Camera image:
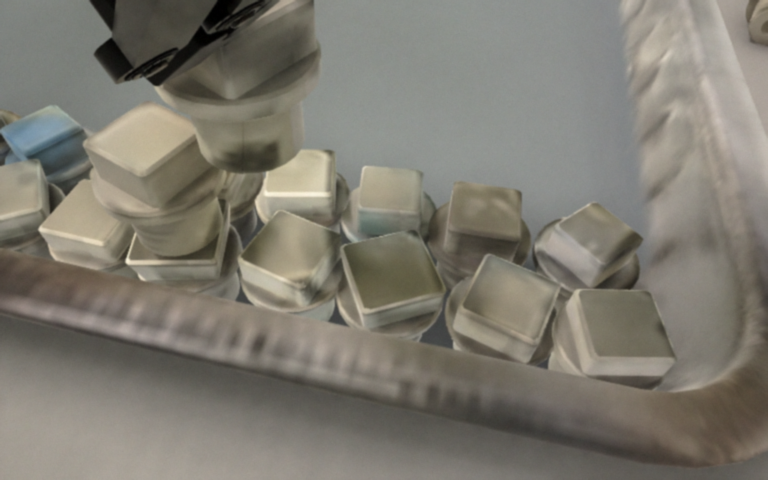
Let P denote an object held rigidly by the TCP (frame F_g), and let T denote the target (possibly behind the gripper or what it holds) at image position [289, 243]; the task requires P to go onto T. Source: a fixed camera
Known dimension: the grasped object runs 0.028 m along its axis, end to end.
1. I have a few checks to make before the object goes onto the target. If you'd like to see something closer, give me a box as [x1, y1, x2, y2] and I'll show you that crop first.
[50, 0, 400, 350]
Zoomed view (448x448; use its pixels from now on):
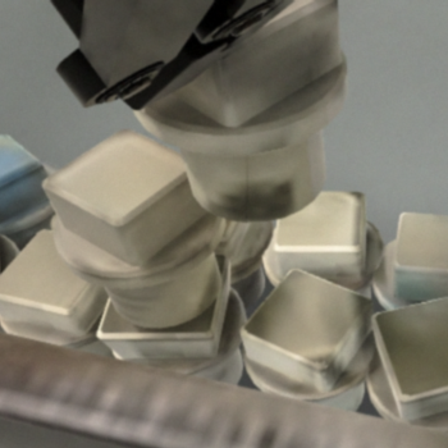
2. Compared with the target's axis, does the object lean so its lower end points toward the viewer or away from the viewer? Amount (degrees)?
Away, 2°
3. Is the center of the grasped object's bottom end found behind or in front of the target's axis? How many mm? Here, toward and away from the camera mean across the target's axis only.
0 mm
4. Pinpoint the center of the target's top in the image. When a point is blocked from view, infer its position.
(307, 311)
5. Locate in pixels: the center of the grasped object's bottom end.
(260, 180)
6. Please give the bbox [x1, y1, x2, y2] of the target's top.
[236, 263, 374, 366]
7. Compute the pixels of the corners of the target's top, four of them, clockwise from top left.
(292, 263), (374, 296), (323, 366), (236, 327)
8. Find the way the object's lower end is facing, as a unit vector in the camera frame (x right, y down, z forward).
[-0.05, 0.62, 0.78]
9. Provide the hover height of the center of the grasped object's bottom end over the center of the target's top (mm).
32 mm
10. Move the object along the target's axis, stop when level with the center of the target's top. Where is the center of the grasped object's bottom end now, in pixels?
(286, 316)
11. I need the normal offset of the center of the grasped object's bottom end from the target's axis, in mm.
4 mm
